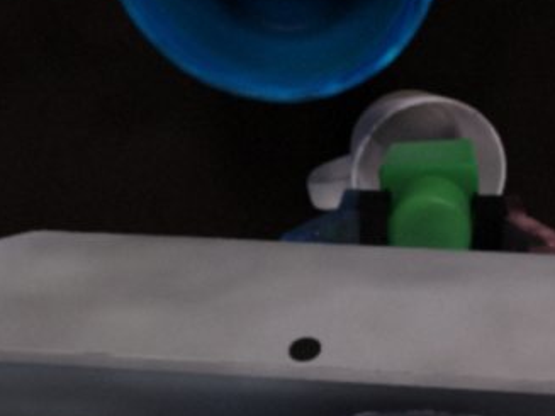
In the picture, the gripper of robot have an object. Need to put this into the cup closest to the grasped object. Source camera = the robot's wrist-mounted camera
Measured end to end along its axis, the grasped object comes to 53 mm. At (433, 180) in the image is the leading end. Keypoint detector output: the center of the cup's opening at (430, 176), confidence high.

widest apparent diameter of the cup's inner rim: 150 px
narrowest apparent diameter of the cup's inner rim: 137 px
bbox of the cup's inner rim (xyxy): [356, 102, 500, 246]
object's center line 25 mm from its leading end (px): (431, 202)
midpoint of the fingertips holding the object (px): (429, 213)
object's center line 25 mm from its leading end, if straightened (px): (451, 203)
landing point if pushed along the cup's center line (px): (430, 175)
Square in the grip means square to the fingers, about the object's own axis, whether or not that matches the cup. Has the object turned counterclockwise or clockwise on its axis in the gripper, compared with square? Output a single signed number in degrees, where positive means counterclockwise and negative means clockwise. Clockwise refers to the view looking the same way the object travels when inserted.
6
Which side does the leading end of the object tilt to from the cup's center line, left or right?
right
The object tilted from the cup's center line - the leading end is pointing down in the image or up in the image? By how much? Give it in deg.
1° down
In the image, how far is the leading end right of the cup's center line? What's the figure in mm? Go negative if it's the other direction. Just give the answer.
0.1
